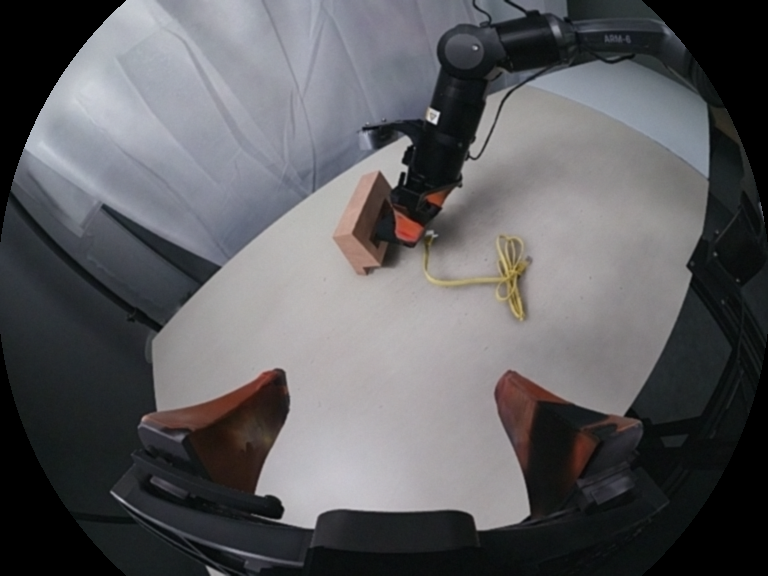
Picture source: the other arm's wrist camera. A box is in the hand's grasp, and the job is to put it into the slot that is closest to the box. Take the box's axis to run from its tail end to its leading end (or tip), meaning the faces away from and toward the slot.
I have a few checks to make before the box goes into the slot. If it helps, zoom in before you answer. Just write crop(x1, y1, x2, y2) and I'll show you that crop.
crop(300, 170, 410, 280)
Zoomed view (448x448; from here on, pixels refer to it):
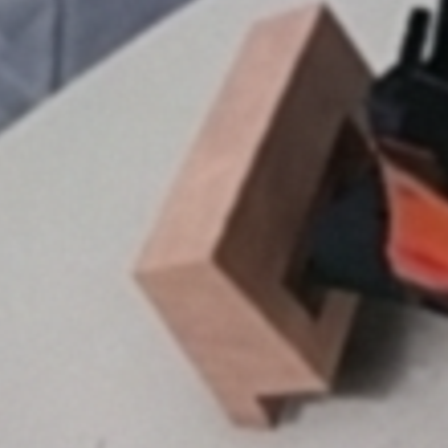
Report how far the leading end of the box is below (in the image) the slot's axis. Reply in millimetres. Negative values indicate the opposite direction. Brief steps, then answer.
Leading end at (368, 199), slot at (332, 212)
Gap along the axis ≈ 15.9 mm
Pushed straight in, it lands at (330, 207)
Its miss has a component of 6.0 px up in the image
Scale that way ≈ 2.78 px/mm
Offset = 6.0 / 2.78 = 2.2 mm
Answer: -2.2
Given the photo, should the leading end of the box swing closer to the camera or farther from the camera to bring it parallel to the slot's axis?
Farther
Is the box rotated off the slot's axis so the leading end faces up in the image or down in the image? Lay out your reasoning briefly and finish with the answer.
Leading end at (368, 199)
10 mm back along its center line: (394, 204)
If it were straight, that would be at (392, 195)
The difference has a component of 9.6 px down in the image
At about 2.88 px/mm, that's 9.6 / 2.88 = 3.3 mm
Its tail end leans asin(3.3 / 10) = 19° that way, so its leading end points up in the image
Answer: Up
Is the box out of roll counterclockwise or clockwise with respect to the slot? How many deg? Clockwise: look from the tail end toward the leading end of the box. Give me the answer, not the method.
22 deg clockwise
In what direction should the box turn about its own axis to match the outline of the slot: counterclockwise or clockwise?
Counterclockwise
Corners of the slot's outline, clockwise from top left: (346, 111), (377, 154), (317, 324), (280, 282)
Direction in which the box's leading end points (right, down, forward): [-0.89, -0.27, 0.37]
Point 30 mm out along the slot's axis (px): (404, 199)
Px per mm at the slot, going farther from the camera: 1.5
